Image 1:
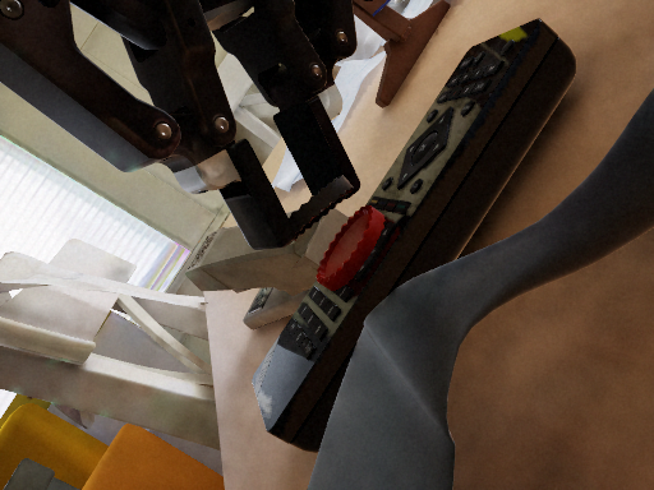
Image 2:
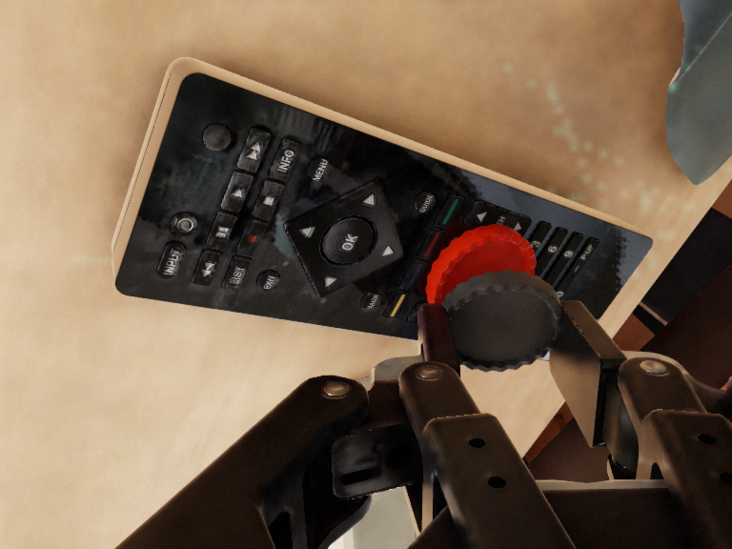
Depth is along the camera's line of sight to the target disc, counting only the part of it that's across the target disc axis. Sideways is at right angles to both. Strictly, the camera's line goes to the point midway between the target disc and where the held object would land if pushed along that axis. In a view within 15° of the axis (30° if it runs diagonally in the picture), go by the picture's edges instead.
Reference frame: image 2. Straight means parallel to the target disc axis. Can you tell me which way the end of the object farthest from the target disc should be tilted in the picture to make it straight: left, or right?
Right

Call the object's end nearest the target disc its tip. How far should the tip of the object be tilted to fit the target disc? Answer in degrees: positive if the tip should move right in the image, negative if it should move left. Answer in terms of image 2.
-21°

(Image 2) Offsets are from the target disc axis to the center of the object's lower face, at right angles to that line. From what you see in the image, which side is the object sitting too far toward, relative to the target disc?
The left
